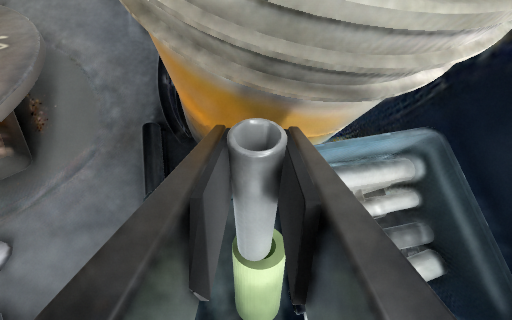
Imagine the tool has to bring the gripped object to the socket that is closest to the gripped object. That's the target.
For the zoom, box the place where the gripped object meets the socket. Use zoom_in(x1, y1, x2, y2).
zoom_in(150, 120, 330, 300)
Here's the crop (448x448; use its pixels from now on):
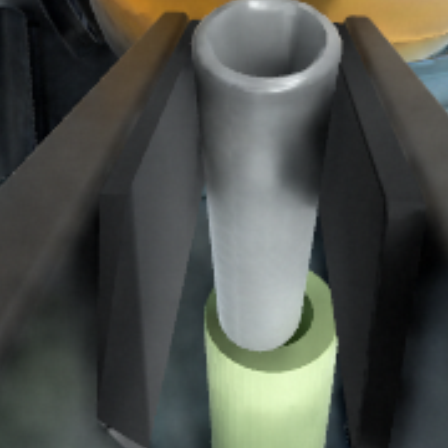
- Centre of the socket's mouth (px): (272, 310)
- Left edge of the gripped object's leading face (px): (218, 308)
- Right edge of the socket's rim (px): (313, 311)
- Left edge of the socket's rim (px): (230, 309)
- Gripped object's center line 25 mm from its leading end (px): (260, 256)
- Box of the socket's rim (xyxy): [230, 277, 313, 347]
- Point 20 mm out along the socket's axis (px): (273, 250)
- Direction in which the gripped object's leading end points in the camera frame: [-0.02, 0.69, 0.72]
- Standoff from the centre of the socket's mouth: 5 mm
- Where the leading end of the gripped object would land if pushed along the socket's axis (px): (259, 324)
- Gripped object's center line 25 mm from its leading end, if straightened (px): (260, 229)
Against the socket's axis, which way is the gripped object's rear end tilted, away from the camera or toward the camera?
Toward
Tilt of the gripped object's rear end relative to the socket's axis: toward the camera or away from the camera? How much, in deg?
Toward, 15 degrees
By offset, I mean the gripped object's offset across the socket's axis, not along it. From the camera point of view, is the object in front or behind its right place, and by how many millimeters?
In front, 4 mm
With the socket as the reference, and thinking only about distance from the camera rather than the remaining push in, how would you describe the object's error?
Closer to the camera than the target
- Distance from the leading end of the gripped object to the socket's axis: 5 mm
